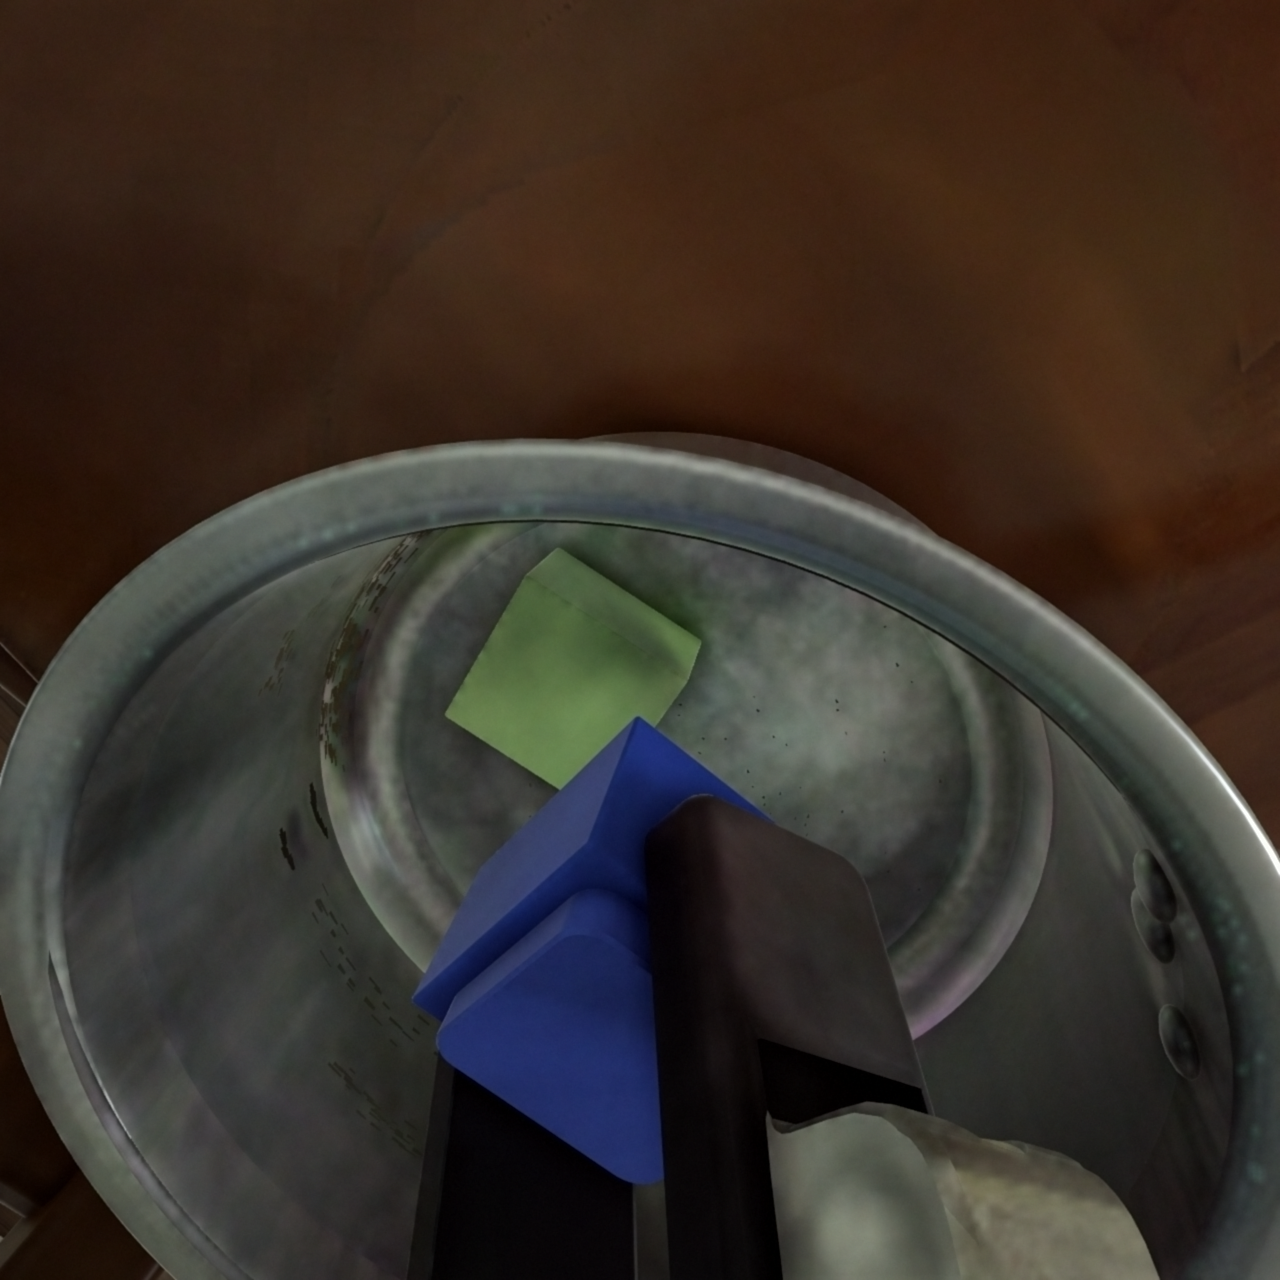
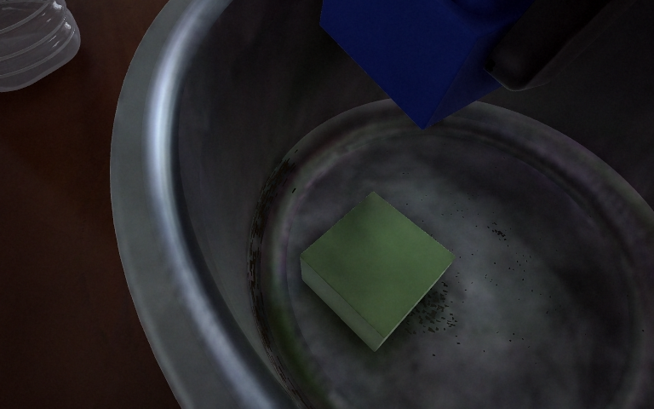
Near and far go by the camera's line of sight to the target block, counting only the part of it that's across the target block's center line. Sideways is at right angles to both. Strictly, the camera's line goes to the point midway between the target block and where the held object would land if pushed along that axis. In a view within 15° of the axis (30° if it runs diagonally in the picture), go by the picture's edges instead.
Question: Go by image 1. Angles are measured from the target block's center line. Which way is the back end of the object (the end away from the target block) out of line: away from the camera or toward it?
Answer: Away from the camera
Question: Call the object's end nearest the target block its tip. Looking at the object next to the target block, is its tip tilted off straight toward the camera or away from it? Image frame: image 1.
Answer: Its tip is tilted off toward the camera.
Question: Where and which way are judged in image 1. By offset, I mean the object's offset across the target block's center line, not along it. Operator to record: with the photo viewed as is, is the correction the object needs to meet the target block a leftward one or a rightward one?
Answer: Leftward
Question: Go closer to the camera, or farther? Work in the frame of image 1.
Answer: Farther.
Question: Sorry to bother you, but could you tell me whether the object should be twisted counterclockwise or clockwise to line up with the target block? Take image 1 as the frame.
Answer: Counterclockwise
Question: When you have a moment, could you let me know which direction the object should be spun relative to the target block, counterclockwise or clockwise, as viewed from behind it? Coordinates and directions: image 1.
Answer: Counterclockwise
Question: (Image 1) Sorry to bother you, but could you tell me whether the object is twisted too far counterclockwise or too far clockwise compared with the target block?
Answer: Clockwise
